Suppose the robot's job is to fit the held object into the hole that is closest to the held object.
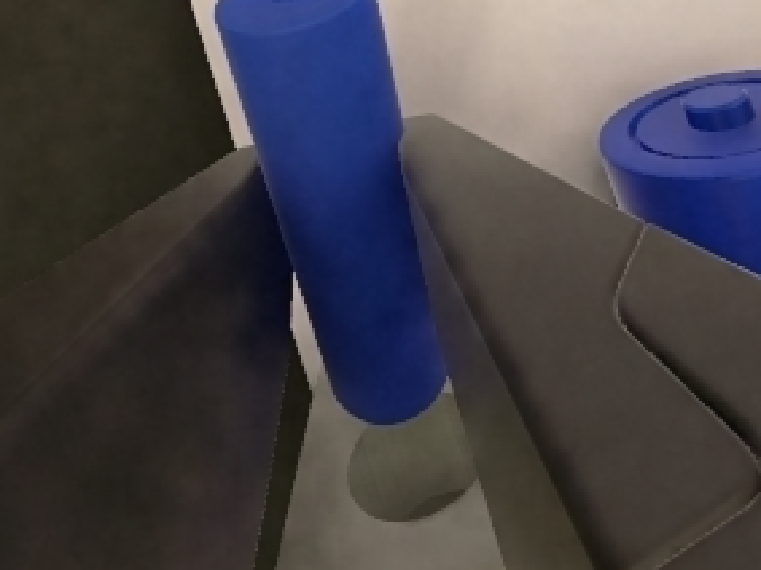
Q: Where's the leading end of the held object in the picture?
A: (389, 361)
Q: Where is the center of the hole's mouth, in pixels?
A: (417, 449)
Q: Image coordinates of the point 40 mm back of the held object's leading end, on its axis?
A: (315, 79)
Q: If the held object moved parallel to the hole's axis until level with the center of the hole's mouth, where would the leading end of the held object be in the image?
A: (418, 448)
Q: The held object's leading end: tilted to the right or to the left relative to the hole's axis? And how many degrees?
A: left, 2°
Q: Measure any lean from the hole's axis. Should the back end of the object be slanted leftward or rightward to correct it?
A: It should be slanted leftward.
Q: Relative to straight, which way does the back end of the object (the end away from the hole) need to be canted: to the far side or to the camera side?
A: Far side
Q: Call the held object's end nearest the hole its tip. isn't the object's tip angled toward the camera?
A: no
